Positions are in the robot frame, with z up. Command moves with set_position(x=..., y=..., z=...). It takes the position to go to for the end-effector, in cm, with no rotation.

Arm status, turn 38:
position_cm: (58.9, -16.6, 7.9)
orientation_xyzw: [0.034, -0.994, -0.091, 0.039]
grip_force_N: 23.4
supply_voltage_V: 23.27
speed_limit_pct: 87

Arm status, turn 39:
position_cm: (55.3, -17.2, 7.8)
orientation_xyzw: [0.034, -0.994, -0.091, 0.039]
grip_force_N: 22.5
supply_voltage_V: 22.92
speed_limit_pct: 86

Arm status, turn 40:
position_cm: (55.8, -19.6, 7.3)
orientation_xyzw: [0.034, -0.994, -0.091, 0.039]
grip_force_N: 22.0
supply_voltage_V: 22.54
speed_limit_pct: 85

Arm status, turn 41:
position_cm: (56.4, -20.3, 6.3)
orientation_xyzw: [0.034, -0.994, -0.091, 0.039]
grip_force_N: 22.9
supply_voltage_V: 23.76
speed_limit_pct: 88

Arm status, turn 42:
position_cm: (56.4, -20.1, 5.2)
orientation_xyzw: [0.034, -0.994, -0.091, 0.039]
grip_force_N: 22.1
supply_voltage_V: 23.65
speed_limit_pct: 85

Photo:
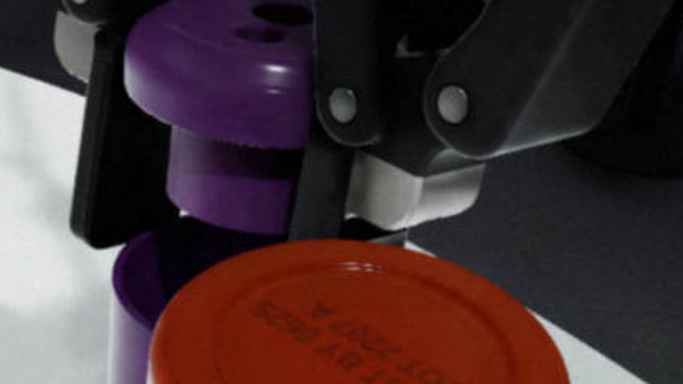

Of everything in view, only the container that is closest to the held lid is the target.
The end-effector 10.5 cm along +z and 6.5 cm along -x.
set_position(x=49.9, y=-20.1, z=15.7)
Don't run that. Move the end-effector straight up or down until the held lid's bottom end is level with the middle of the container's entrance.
set_position(x=56.4, y=-20.1, z=3.6)
